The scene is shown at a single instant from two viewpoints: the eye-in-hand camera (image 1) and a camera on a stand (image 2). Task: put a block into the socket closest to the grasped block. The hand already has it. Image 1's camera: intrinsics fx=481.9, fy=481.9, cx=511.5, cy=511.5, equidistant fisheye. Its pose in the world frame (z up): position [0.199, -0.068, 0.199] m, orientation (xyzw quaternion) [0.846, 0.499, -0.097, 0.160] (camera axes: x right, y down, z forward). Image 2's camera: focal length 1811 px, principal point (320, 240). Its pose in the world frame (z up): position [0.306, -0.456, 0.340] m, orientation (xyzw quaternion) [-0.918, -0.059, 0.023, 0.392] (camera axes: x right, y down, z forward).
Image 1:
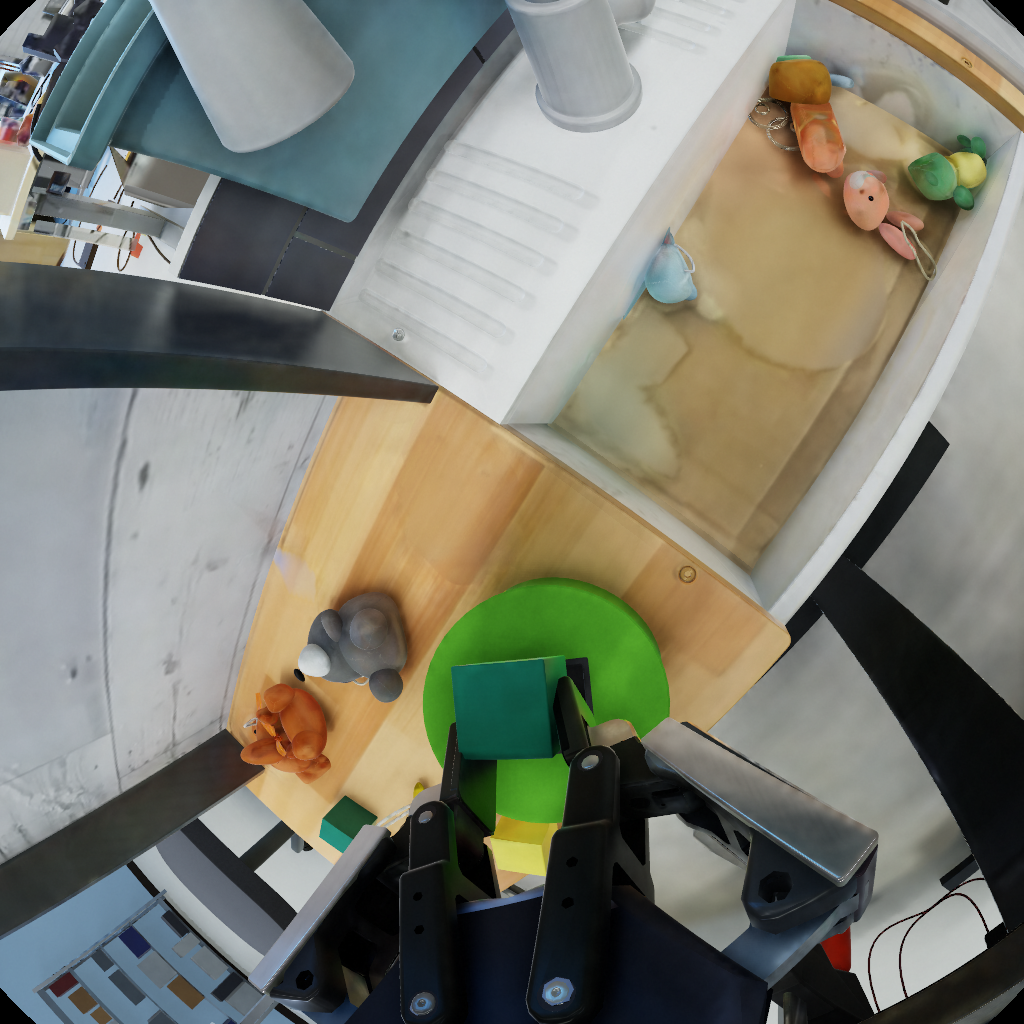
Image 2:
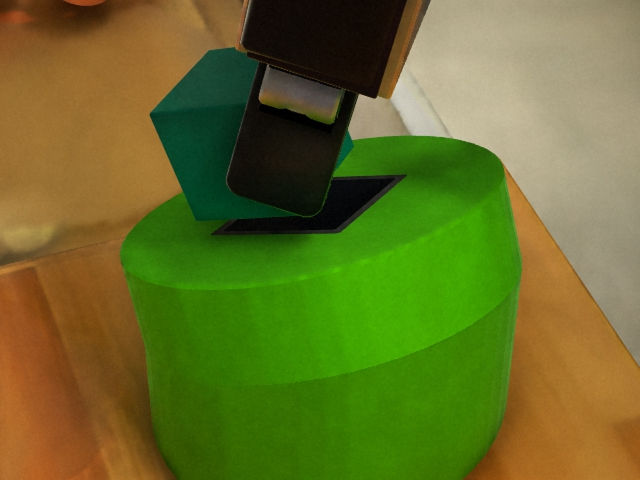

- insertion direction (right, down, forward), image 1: [0.13, 0.24, 0.96]
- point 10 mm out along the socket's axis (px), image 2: (300, 164)

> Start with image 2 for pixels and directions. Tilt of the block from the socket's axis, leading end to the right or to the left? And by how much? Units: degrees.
right, 8°

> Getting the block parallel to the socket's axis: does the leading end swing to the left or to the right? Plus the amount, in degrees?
left, 8°
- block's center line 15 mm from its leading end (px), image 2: (253, 128)
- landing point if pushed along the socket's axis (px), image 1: (530, 697)

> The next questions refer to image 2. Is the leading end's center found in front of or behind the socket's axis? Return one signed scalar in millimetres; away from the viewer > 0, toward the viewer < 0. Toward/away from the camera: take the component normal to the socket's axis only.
-1.1

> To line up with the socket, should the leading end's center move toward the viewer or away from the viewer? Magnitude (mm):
away, 1.1 mm
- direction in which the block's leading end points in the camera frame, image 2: [0.33, 0.82, 0.46]

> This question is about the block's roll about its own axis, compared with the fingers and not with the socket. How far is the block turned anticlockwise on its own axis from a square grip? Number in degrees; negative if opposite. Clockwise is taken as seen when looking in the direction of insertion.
-18
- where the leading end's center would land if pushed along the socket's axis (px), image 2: (282, 212)
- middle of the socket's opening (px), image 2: (309, 204)
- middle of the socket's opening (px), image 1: (544, 709)

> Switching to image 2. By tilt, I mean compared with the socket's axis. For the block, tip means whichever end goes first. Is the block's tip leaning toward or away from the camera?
It's leaning away from the camera.

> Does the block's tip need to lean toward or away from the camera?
It needs to lean toward the camera.

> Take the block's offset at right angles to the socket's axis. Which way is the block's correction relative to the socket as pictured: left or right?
Right
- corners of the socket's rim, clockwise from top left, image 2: (222, 231), (286, 181), (396, 178), (335, 229)
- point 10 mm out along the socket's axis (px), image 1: (542, 713)
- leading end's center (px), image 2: (275, 184)
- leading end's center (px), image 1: (528, 700)
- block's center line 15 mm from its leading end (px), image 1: (514, 705)
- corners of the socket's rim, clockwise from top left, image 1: (498, 671), (582, 663), (590, 744), (506, 751)

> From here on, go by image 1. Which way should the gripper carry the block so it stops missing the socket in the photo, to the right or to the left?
It should carry it to the right.
